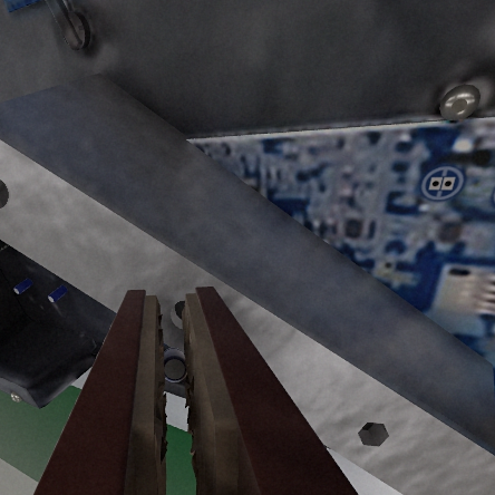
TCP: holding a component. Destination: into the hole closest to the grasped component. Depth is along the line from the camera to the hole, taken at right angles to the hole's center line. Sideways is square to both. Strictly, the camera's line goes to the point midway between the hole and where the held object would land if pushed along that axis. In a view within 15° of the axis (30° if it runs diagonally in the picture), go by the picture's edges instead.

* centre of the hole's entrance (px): [185, 315]
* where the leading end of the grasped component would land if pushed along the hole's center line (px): [176, 349]
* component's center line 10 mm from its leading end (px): [174, 368]
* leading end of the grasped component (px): [173, 358]

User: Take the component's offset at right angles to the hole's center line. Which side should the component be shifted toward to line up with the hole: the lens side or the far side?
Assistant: the lens side

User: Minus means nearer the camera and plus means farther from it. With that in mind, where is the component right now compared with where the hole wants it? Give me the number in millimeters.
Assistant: +8 mm
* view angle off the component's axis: 10°
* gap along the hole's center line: 6 mm

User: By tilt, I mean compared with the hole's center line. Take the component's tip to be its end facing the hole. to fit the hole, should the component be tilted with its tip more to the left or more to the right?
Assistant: right

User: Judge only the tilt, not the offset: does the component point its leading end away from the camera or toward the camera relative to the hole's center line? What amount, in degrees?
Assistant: 14° away

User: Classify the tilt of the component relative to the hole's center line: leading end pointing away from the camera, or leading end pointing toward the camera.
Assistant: away
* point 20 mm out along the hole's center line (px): [173, 344]
